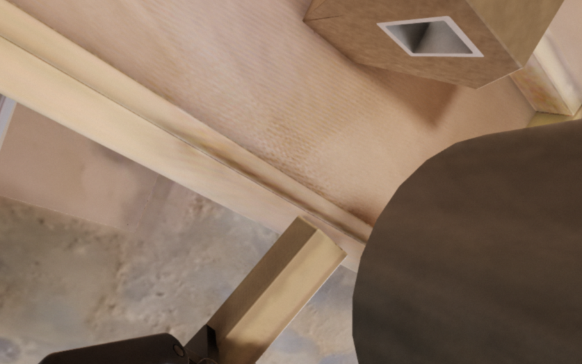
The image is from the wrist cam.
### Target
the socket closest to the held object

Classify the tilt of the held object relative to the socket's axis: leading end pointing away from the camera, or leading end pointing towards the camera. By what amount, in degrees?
away, 10°

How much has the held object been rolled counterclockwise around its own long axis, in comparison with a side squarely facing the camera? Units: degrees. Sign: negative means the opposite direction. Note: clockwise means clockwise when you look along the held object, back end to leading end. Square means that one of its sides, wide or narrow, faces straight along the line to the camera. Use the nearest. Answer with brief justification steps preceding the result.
Across its leading end, its midline runs from [307, 220] to [335, 245]
Square to the camera, that would run from [306, 220] to [337, 246]
So it's rolled about 21° clockwise
Answer: -21

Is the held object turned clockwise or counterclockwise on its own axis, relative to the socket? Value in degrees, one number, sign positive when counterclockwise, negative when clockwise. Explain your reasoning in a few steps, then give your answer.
Across its leading end, its midline runs from [307, 220] to [335, 245]
Matched to the socket, that would run from [309, 222] to [333, 243]
So it's rolled about 16° counterclockwise
Answer: 16

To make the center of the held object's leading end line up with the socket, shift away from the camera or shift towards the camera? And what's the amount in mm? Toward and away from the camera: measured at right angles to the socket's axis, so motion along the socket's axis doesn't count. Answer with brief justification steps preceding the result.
Leading end at [321, 233], socket at [426, 39]
Gap along the axis ≈ 100.1 mm
Pushed straight in, it lands at [429, 35]
Its miss has a component of 4.1 px towards the camera
Scale that way ≈ 0.97 px/mm
Offset = 4.1 / 0.97 = 4.2 mm
Answer: away, 4.2 mm
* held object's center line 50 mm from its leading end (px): [255, 310]
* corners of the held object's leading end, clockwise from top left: [298, 214], [318, 228], [349, 255], [324, 237]
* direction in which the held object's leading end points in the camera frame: [0.65, -0.76, -0.02]
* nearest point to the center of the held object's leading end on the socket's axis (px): [321, 231]
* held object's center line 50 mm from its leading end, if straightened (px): [275, 317]
